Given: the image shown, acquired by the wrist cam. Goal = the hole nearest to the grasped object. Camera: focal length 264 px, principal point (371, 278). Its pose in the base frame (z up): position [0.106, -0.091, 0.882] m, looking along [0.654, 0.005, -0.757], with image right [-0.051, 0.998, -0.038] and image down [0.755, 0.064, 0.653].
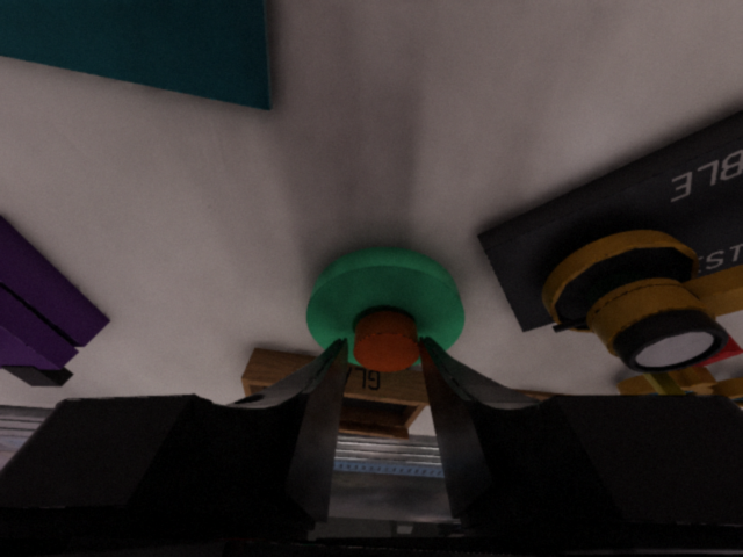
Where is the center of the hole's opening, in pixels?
(384, 327)
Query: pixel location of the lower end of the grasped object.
(386, 332)
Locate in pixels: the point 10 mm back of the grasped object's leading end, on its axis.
(386, 346)
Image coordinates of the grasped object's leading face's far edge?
(386, 350)
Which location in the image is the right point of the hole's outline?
(416, 328)
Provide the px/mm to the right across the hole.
1.7
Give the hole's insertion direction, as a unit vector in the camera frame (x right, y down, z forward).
[0.04, -0.65, 0.76]
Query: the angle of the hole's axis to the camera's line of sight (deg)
51
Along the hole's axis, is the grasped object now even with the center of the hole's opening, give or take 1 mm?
Yes
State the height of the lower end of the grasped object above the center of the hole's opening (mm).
0.7
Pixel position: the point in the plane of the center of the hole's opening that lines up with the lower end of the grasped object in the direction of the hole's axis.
(386, 331)
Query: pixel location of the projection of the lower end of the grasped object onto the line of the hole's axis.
(384, 328)
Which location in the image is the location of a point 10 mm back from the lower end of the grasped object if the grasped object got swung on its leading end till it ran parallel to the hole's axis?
(386, 346)
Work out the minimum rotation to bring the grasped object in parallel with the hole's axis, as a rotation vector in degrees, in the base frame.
[1, 1, 0]
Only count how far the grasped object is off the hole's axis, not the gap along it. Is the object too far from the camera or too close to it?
Too far from the camera, by 3.2 mm.
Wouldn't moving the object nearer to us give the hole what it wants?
Yes
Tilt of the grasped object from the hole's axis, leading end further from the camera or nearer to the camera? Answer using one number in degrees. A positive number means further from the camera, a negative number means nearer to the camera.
+1
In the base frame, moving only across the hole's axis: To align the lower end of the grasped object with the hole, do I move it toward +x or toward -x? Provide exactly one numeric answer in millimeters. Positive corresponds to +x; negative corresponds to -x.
-3.1
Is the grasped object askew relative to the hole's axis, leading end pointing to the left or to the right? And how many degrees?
1 deg left
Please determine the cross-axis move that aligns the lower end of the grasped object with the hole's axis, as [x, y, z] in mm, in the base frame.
[-3.1, -1.3, 0.0]
